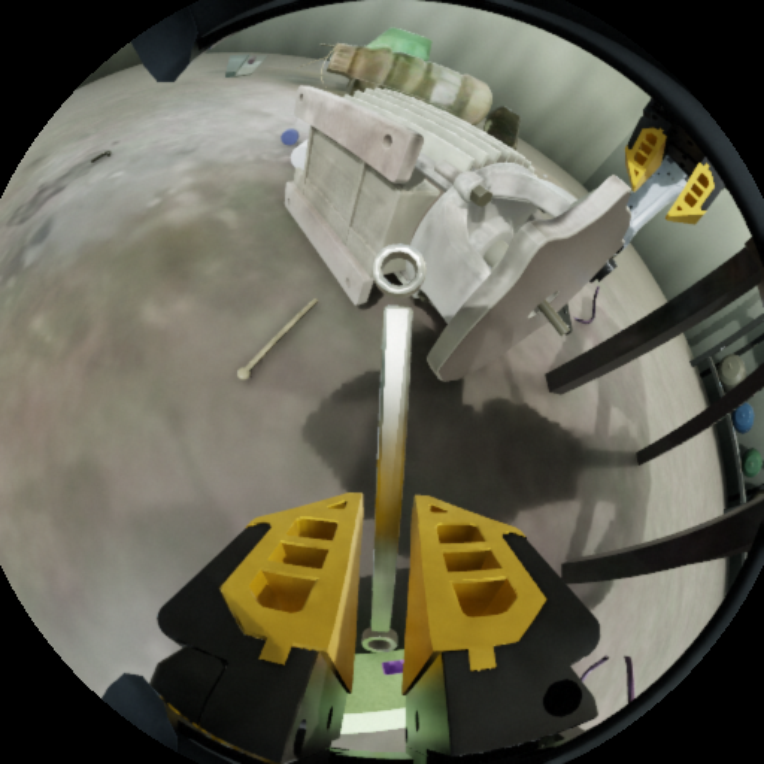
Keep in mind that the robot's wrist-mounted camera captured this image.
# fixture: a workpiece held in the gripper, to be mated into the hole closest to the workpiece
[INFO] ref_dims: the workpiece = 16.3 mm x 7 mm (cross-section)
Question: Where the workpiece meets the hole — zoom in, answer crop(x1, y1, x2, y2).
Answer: crop(290, 540, 440, 690)
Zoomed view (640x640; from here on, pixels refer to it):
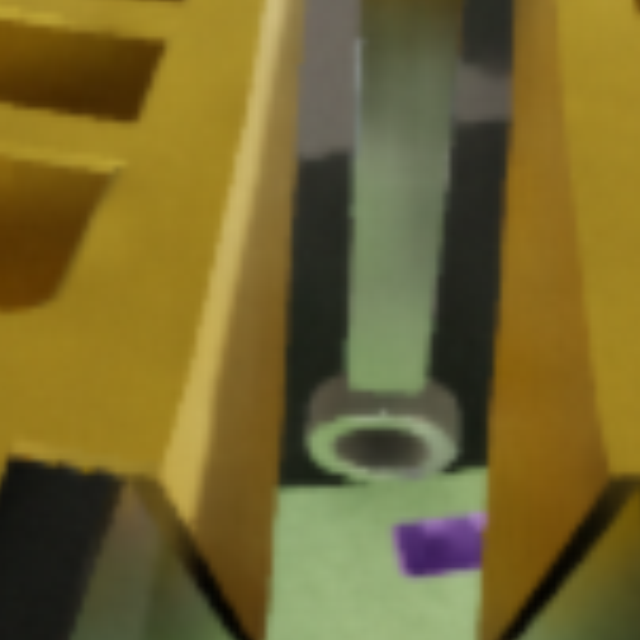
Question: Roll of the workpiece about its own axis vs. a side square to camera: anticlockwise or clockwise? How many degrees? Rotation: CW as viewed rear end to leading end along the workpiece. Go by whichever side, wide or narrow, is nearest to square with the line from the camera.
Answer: 0.2° anticlockwise
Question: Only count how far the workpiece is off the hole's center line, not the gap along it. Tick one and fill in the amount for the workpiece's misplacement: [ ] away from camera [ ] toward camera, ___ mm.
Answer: Away from camera, 4 mm
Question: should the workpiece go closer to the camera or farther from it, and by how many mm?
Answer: closer to the camera, 4 mm
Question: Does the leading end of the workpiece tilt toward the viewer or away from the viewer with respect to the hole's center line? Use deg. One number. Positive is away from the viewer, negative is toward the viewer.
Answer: -0.3
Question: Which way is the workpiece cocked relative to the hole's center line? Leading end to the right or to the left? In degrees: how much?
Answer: 0.5° right
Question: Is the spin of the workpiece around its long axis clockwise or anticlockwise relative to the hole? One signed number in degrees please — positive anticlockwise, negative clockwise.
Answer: -12.4
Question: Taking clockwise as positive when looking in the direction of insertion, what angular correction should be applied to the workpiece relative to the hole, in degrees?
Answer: -12.4°
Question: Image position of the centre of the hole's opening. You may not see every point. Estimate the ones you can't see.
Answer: (474, 541)
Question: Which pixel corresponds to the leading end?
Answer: (380, 461)
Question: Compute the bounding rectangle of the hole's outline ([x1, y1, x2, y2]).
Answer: [395, 504, 554, 577]
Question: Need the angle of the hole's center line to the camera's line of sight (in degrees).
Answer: 27.1
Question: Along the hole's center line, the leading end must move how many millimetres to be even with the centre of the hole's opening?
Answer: 11 mm
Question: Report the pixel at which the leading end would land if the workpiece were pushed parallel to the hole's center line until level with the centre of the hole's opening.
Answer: (376, 501)
